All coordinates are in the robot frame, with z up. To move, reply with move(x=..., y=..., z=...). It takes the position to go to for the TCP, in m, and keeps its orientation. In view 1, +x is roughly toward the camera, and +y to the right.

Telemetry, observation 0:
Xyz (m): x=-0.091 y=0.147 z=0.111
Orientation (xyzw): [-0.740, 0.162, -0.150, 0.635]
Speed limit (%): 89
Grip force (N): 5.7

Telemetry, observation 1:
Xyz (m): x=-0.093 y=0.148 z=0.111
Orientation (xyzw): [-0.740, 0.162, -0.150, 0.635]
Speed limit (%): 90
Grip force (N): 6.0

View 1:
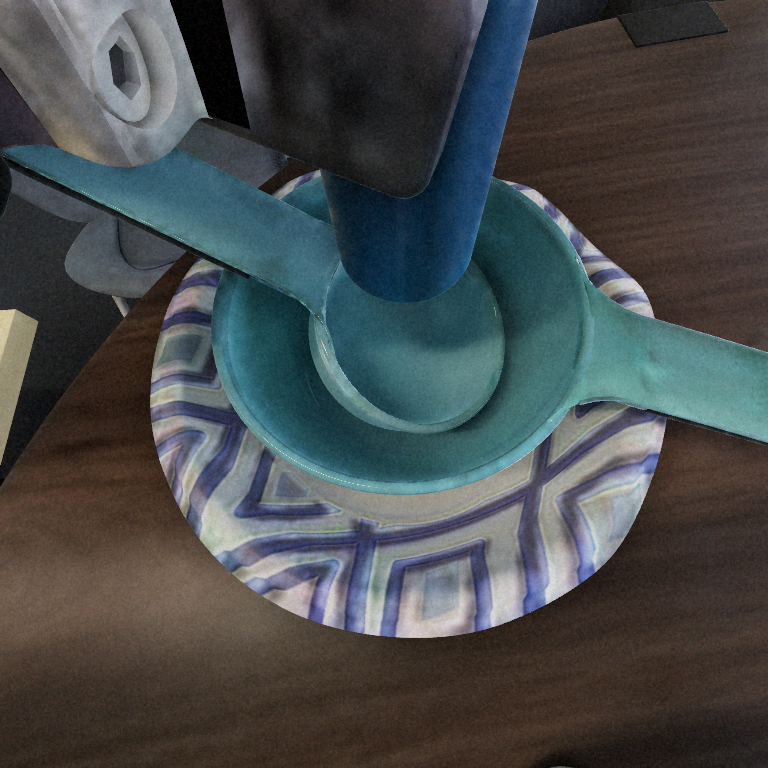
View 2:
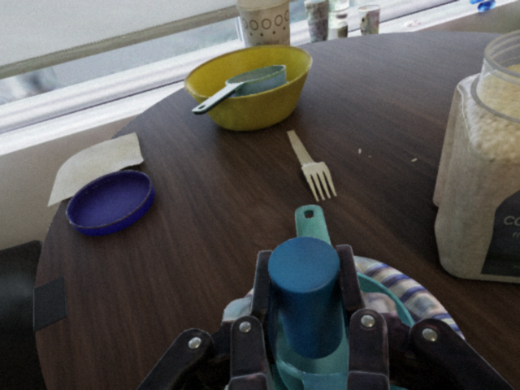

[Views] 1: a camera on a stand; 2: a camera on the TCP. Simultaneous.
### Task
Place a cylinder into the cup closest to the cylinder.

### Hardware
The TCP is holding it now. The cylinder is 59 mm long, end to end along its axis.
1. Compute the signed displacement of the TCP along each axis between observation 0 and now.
x=-0.002 y=0.001 z=0.000
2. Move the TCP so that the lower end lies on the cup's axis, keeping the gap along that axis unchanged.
move(x=-0.084, y=0.146, z=0.111)
